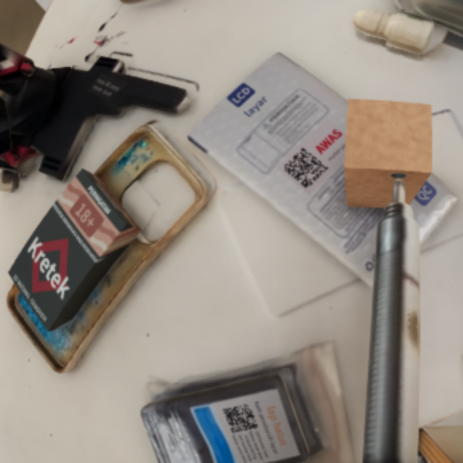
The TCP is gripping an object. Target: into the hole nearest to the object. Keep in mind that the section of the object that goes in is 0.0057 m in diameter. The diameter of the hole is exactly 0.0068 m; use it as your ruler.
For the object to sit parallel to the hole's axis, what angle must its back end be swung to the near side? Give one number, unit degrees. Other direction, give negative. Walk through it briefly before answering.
If it were straight, the object would be seen about 73° from end-on
It's seen about 44° from end-on
Its back end leans 73 - 44 = 29° to the near side, so its leading end points to the far side
Final answer: -29

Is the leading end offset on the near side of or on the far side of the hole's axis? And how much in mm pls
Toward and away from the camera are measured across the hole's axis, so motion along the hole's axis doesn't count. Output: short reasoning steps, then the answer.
Leading end at (398, 183), hole at (398, 175)
Gap along the axis ≈ 4.6 mm
Pushed straight in, it lands at (399, 173)
Its miss has a component of 2.3 px to the near side
Scale that way ≈ 0.7 px/mm
Offset = 2.3 / 0.7 = 3.3 mm
Final answer: Near side, 3.3 mm

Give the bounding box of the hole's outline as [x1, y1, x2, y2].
[390, 173, 406, 178]

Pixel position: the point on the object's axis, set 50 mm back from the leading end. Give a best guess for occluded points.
(396, 279)

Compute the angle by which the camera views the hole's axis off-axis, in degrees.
72°
